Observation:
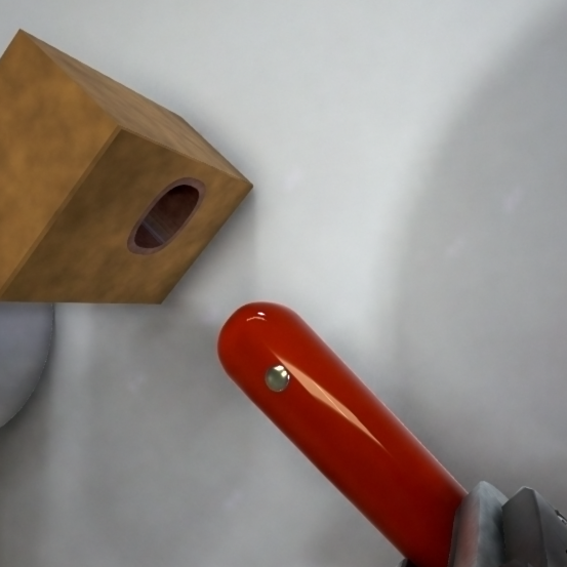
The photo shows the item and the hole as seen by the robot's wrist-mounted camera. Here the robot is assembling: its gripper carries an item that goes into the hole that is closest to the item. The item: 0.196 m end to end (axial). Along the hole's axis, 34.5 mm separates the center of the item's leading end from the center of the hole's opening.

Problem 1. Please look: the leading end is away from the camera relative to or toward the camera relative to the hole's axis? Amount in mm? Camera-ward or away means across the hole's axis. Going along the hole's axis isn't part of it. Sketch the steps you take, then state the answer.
Leading end at (234, 315), hole at (167, 217)
Gap along the axis ≈ 34.5 mm
Pushed straight in, it lands at (124, 203)
Its miss has a component of 38.9 px toward the camera
Scale that way ≈ 2.59 px/mm
Offset = 38.9 / 2.59 = 15.0 mm
Final answer: 15.0 mm toward
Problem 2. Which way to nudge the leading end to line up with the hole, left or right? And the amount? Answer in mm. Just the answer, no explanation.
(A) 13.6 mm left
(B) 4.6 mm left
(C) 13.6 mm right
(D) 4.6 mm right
D
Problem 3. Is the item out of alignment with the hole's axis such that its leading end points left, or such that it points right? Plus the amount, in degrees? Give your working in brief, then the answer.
Leading end at (234, 315)
50 mm back along its center line: (416, 503)
If it were straight, that would be at (418, 500)
The difference has a component of 2.6 px left
At about 5.57 px/mm, that's 2.6 / 5.57 = 0.5 mm
Its tail end leans asin(0.5 / 50) = 1° that way, so its leading end points right
Final answer: 1° right
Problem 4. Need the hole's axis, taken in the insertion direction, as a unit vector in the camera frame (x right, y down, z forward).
[-0.71, -0.68, 0.18]
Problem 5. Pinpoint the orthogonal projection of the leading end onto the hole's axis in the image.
(267, 317)
